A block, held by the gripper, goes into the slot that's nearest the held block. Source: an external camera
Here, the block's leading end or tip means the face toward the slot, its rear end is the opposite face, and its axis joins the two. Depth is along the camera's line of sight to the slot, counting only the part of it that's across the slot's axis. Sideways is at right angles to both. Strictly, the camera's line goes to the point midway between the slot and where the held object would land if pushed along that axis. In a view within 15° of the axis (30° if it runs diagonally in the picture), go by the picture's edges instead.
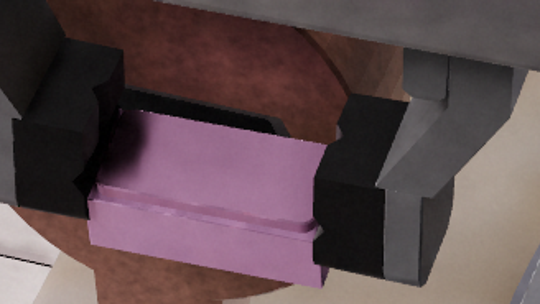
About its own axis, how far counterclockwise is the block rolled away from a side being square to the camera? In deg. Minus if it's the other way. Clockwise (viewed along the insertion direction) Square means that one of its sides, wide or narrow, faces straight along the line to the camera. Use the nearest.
16

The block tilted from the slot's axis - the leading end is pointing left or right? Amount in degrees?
5° left

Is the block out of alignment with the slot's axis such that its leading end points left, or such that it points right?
Left

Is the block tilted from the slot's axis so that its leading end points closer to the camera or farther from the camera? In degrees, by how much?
11° closer

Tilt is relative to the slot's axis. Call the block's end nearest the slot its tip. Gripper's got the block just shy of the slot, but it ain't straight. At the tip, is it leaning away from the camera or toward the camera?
Toward

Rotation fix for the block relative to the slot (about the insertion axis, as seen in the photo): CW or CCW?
CW

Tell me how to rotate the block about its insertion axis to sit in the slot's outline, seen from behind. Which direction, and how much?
Clockwise, 2 degrees

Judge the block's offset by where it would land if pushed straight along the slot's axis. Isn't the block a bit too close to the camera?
Yes

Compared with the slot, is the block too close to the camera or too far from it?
Too close

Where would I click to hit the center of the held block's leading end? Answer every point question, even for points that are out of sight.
[236, 147]

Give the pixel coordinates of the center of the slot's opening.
[159, 132]

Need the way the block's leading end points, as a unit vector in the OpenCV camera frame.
[0.29, -0.77, 0.57]

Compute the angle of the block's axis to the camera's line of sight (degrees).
53

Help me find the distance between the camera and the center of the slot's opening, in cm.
57.2 cm

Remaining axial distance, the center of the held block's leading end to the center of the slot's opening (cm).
1.15 cm

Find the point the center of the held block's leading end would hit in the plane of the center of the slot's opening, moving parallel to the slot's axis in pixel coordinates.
[262, 96]

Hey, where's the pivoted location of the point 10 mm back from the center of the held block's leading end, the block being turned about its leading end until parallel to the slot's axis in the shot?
[213, 193]

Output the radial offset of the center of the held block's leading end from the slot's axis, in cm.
1.77
